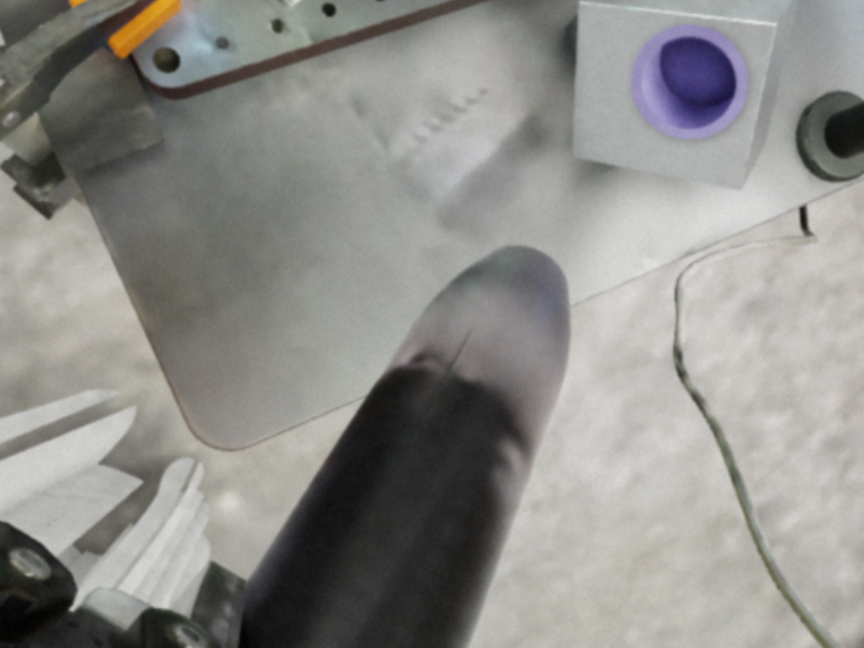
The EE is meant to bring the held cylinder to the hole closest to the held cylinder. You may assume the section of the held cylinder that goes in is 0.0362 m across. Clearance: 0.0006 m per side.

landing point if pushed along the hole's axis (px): (681, 80)
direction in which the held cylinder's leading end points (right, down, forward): [0.33, -0.61, 0.72]
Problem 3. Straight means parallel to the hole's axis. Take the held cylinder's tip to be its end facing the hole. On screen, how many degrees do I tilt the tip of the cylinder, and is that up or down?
3°, up
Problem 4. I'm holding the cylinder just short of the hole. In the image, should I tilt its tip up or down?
Up
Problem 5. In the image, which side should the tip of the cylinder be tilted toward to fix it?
Right
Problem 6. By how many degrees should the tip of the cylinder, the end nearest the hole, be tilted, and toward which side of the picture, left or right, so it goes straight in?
9° to the right
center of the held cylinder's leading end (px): (524, 281)
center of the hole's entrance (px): (687, 84)
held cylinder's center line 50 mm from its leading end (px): (464, 403)
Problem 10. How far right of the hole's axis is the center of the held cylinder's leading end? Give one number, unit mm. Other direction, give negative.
-3
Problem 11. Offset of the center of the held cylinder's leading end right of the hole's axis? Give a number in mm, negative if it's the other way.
-3
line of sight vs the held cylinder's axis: 38°
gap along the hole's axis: 146 mm
